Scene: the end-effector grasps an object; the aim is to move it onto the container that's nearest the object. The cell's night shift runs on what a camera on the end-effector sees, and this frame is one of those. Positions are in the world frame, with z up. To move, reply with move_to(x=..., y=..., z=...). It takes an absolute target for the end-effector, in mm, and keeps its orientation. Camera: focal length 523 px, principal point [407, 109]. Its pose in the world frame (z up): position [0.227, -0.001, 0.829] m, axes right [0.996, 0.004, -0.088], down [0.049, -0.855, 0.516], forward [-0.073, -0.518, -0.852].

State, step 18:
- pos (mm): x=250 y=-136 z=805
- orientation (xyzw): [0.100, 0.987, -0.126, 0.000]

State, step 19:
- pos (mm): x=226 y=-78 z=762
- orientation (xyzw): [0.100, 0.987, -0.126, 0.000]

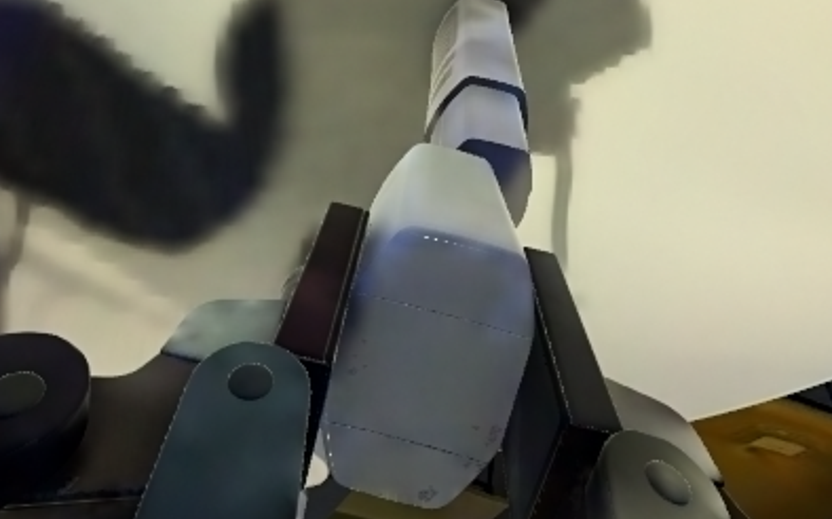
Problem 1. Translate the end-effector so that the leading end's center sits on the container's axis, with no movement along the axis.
move_to(x=237, y=-81, z=762)

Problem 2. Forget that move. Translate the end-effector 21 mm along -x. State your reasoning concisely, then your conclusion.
Now at x=226 y=-78 z=762
Move by x=-21 y=0 z=0
x: 226 - 21 = 205
y: -78 + 0 = -78
z: 762 + 0 = 762
Answer: move_to(x=205, y=-78, z=762)
